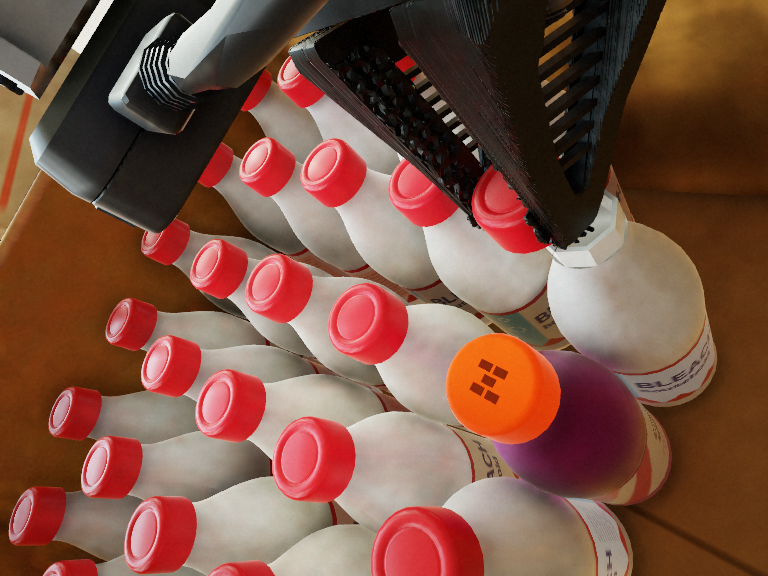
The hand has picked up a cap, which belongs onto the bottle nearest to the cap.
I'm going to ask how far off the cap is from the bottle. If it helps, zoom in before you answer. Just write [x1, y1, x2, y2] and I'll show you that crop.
[400, 40, 670, 310]
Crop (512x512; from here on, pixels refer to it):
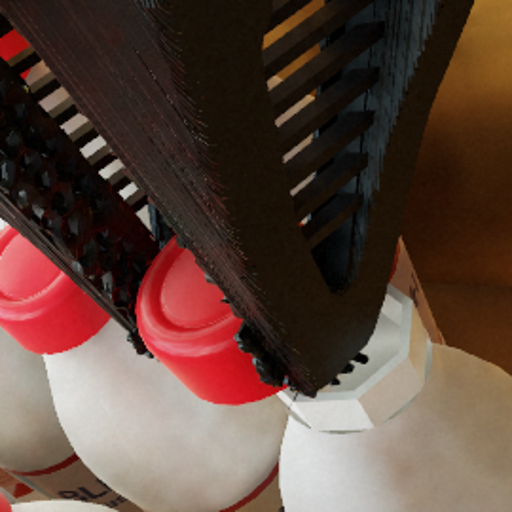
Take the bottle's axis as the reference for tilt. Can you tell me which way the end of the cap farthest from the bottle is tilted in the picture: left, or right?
Left
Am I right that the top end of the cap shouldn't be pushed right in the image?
No
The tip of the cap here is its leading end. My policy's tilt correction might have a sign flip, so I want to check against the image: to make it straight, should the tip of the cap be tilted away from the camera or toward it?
The tip should be tilted away from the camera.
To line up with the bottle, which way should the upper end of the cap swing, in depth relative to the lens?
Toward the lens
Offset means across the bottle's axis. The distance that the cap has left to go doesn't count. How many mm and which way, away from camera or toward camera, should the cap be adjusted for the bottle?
7.3 mm toward the camera.
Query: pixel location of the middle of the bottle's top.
[332, 335]
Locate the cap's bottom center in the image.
[255, 325]
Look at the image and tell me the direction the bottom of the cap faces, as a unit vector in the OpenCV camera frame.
[0.66, 0.43, 0.61]
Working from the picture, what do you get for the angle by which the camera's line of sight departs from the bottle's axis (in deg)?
33°
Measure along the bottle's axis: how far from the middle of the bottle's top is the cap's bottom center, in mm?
3.1 mm
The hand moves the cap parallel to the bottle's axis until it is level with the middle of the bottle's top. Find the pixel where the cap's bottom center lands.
[262, 334]
